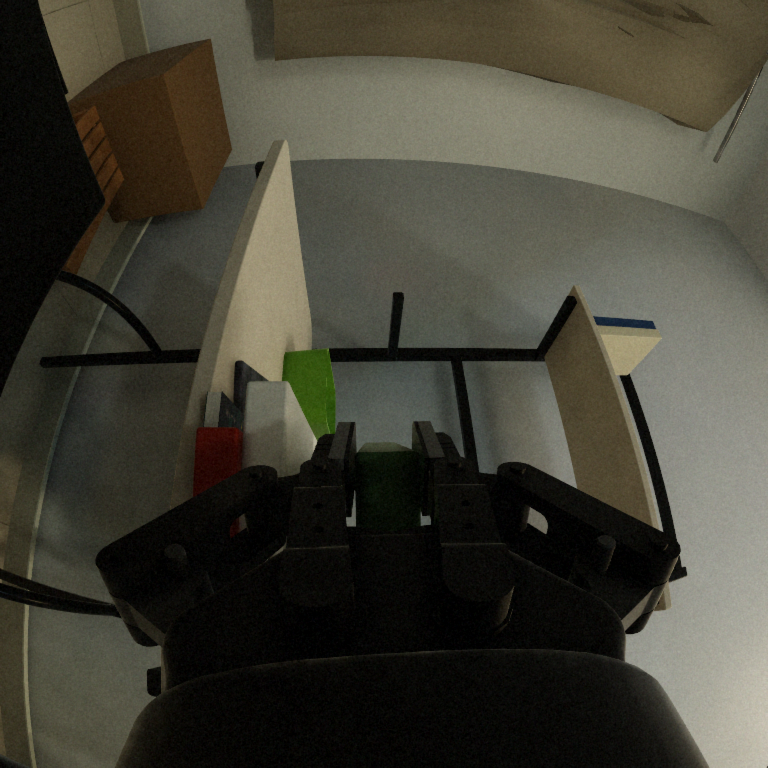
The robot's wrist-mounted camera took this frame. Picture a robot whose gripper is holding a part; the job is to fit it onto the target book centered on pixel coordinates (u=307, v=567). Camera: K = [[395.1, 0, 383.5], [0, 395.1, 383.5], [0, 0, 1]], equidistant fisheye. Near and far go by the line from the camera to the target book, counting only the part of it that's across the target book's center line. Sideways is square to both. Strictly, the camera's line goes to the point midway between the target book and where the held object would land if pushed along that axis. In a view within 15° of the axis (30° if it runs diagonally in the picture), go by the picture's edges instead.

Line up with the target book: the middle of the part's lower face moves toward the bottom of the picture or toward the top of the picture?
up
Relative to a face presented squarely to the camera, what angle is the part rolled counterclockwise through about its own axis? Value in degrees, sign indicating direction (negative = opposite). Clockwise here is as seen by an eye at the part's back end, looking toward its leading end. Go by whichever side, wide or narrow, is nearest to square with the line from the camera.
25
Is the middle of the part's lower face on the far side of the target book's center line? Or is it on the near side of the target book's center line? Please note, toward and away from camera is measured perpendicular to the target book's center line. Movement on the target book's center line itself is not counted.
near side
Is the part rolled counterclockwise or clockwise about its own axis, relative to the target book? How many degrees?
counterclockwise, 14°
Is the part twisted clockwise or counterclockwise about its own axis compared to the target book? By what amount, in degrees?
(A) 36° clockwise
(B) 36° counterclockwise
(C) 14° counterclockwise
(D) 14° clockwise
C
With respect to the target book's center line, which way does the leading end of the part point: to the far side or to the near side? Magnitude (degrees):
far side, 1°
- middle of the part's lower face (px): (364, 603)
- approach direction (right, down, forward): [-1.00, 0.01, -0.06]
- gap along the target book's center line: 36 mm
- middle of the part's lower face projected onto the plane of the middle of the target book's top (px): (300, 603)
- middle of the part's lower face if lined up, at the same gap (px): (363, 568)
